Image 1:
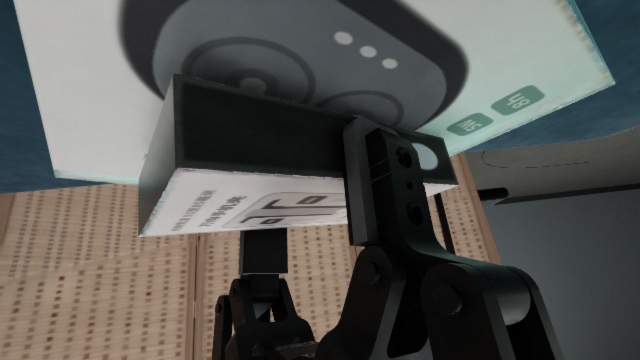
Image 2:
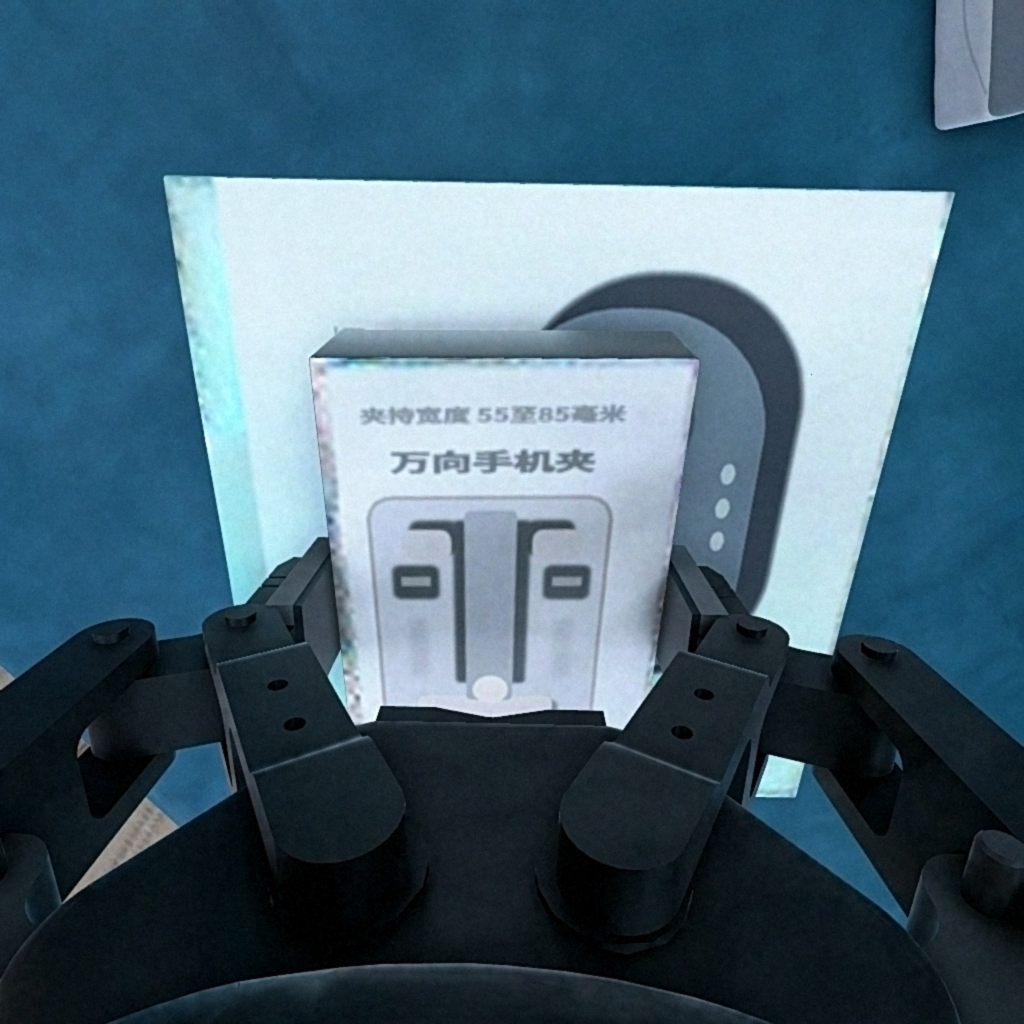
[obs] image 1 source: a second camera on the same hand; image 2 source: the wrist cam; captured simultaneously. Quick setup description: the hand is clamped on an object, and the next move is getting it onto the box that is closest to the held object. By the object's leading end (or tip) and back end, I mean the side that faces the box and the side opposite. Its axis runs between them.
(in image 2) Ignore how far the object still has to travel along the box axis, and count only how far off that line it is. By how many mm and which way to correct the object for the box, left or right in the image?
10 mm right

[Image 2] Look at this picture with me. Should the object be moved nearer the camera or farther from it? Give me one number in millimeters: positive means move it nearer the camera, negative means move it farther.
+1 mm

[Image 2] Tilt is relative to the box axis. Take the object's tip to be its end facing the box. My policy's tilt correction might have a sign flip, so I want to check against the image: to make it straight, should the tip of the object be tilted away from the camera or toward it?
The tip should be tilted away from the camera.

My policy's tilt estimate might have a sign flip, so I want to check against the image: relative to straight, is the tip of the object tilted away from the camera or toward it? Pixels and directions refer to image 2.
The tip is tilted toward the camera.
